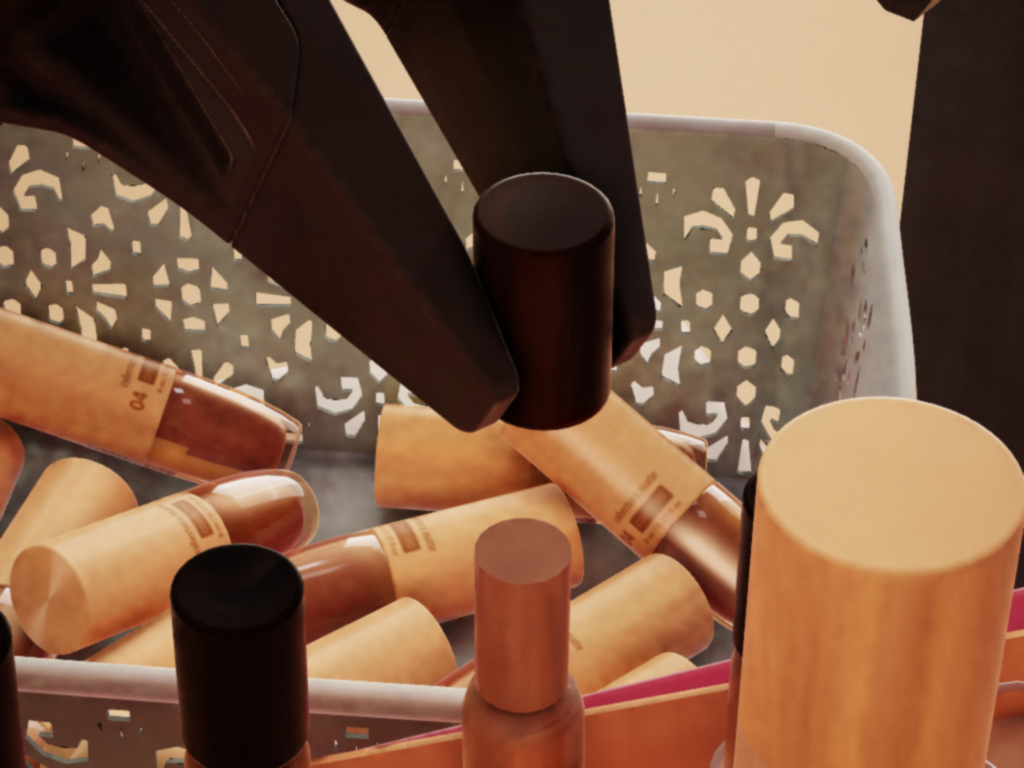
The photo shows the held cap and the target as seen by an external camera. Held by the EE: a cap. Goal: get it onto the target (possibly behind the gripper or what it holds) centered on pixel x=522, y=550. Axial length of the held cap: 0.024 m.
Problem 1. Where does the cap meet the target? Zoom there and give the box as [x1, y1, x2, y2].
[210, 0, 800, 590]
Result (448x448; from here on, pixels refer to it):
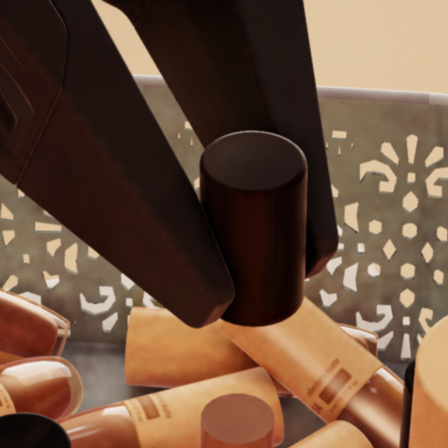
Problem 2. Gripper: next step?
Shift the cap 2 mm left and 2 mm to the near side. Then push it straight on.
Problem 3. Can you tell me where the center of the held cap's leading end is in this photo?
(252, 295)
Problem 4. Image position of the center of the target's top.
(237, 418)
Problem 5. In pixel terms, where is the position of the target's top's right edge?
(275, 418)
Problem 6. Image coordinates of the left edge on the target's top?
(200, 417)
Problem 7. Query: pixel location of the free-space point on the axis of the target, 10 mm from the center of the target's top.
(238, 367)
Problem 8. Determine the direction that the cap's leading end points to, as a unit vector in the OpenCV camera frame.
[-0.01, 0.77, 0.64]
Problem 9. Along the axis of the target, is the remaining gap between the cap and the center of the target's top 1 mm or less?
No
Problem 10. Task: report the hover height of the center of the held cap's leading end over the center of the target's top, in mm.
22 mm
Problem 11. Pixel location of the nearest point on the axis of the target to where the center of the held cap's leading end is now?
(239, 302)
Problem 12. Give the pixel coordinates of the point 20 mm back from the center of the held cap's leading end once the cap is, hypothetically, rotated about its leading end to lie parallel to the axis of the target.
(254, 182)
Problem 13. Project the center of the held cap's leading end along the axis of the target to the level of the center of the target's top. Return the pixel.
(250, 411)
